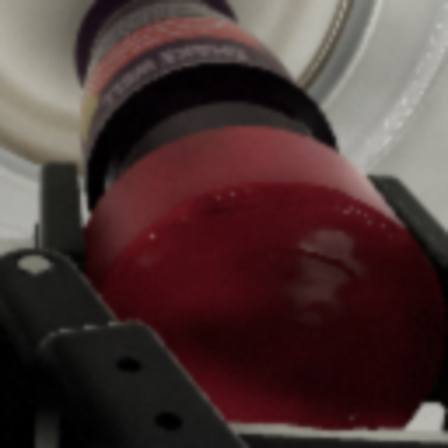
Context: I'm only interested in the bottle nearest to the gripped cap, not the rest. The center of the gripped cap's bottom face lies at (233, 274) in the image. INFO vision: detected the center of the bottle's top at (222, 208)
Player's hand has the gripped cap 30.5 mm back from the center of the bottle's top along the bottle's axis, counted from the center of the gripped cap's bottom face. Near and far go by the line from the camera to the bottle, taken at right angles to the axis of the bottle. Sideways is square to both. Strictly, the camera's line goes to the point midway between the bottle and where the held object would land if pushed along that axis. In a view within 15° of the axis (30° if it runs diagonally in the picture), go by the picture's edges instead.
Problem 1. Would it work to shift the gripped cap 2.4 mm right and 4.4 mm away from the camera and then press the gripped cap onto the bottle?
Yes. It's already straight, so go ahead.
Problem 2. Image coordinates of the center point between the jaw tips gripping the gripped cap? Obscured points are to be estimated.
(209, 212)
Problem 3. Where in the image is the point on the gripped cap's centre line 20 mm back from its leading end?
(261, 346)
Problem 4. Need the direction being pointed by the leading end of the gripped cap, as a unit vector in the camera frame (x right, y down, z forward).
[0.02, -0.37, 0.93]
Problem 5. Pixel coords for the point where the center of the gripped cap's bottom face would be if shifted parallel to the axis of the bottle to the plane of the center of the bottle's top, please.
(202, 193)
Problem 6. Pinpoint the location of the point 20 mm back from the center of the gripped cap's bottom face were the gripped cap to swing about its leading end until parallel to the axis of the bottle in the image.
(261, 347)
